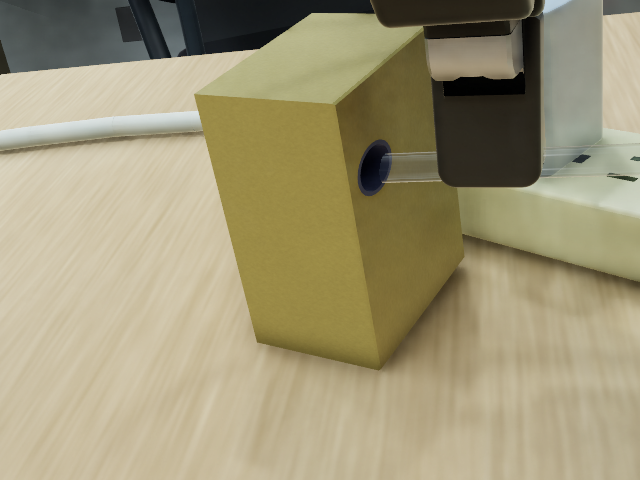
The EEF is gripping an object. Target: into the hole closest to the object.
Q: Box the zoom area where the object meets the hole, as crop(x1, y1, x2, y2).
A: crop(340, 120, 450, 230)
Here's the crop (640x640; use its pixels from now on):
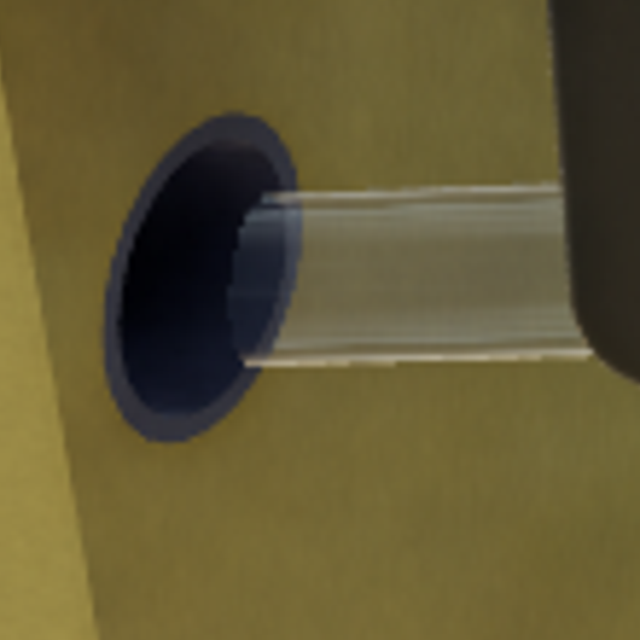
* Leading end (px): (260, 280)

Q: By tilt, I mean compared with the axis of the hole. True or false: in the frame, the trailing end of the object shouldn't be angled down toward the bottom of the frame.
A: False
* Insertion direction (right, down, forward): [-0.85, -0.13, 0.51]
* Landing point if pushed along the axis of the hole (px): (206, 274)

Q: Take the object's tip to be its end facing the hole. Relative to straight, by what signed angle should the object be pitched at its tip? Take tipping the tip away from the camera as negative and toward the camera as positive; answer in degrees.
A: -11°

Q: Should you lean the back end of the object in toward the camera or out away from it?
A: toward
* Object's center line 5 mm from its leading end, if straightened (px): (373, 292)
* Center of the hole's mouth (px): (205, 277)
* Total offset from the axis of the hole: 0.2 mm
